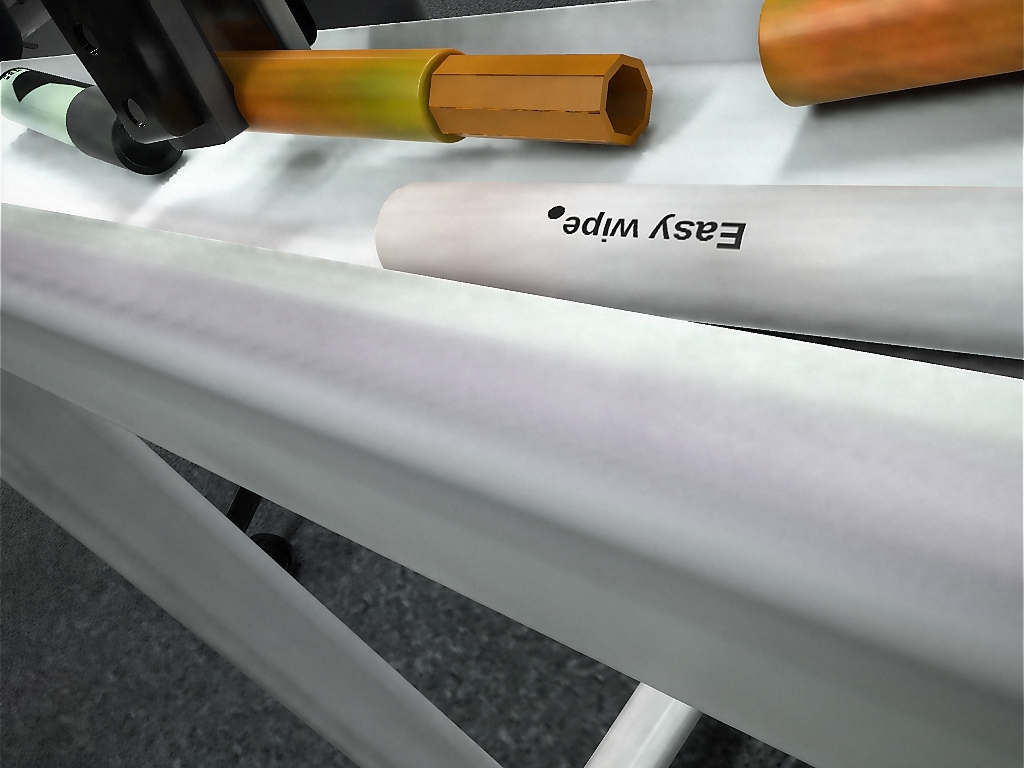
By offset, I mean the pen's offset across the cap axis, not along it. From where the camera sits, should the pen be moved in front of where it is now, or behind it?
behind
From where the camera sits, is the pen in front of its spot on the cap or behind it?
in front
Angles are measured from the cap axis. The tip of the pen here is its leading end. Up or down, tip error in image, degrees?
Down 9°
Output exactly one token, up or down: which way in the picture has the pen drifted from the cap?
down
